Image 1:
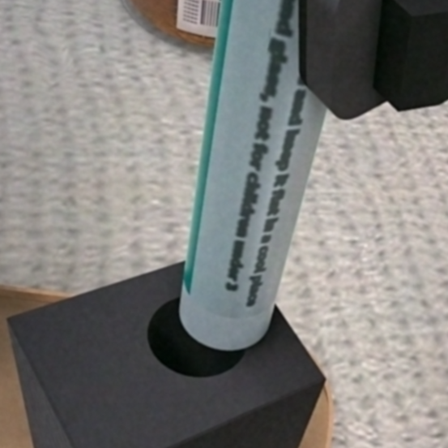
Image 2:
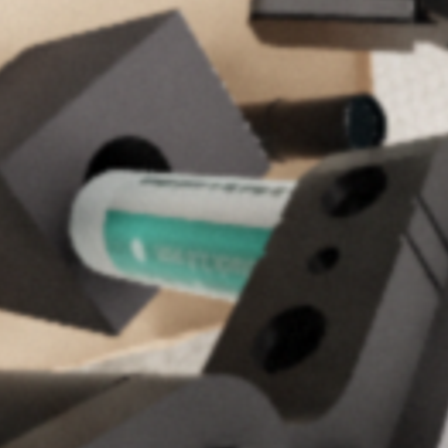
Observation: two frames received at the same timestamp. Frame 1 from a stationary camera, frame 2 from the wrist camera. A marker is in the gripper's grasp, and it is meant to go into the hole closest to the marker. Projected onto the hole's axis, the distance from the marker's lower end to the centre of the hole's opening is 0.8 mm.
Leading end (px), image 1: [225, 315]
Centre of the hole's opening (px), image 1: [198, 334]
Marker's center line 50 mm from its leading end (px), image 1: [269, 93]
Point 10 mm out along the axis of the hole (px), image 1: [203, 302]
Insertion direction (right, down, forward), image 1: [-0.27, 0.55, 0.79]
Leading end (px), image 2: [113, 222]
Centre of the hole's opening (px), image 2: [130, 191]
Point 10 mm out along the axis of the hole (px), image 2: [168, 191]
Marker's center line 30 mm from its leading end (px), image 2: [239, 239]
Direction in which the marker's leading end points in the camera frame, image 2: [-0.66, 0.03, 0.75]
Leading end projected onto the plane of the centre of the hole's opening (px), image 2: [111, 222]
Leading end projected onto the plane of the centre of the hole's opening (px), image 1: [224, 317]
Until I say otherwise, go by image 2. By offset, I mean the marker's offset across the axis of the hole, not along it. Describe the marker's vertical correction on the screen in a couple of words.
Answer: Move it up
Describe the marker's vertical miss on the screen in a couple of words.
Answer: Too far down
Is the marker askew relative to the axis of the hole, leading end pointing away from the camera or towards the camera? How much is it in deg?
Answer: Away, 1°
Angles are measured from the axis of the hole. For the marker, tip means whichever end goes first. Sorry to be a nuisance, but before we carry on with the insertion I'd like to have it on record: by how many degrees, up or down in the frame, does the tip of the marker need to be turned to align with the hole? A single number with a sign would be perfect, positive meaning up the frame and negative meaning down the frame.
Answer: -3°
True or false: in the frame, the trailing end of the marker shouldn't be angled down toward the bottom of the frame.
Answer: True
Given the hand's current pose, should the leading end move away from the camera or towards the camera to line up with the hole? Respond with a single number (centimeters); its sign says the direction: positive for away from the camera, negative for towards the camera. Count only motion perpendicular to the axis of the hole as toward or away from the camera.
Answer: +0.37
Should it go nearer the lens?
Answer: No
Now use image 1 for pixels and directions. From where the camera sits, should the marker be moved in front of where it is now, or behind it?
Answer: in front
